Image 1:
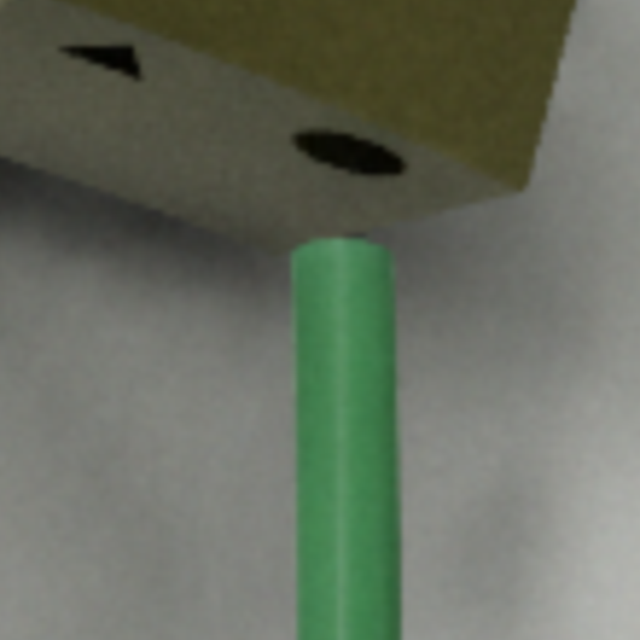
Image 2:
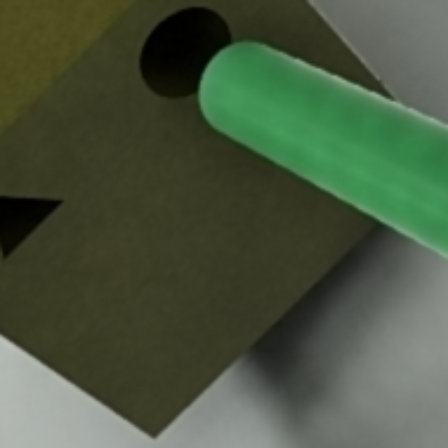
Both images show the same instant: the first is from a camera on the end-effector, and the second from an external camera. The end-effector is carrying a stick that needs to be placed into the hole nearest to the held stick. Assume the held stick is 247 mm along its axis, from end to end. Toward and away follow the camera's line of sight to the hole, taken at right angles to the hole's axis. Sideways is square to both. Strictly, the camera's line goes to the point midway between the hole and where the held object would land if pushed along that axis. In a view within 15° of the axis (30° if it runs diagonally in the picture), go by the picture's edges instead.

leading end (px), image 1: (342, 258)
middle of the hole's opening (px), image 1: (349, 153)
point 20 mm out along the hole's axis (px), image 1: (287, 375)
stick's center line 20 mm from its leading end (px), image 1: (346, 490)
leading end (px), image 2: (242, 88)
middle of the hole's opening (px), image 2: (186, 53)
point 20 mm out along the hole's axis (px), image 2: (305, 176)
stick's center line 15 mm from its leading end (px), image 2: (339, 137)
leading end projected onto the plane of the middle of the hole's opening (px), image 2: (190, 35)
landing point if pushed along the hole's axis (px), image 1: (370, 157)
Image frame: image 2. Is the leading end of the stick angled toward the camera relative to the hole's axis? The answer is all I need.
no
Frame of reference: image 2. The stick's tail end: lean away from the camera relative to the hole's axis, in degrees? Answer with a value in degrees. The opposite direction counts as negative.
-13
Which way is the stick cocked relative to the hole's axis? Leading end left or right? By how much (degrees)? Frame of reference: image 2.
10 deg left
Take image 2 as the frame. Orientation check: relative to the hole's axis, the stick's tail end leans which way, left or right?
right
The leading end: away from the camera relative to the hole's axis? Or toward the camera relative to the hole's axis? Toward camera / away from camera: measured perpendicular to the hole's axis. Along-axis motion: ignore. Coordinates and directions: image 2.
toward
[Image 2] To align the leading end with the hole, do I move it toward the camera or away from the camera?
away
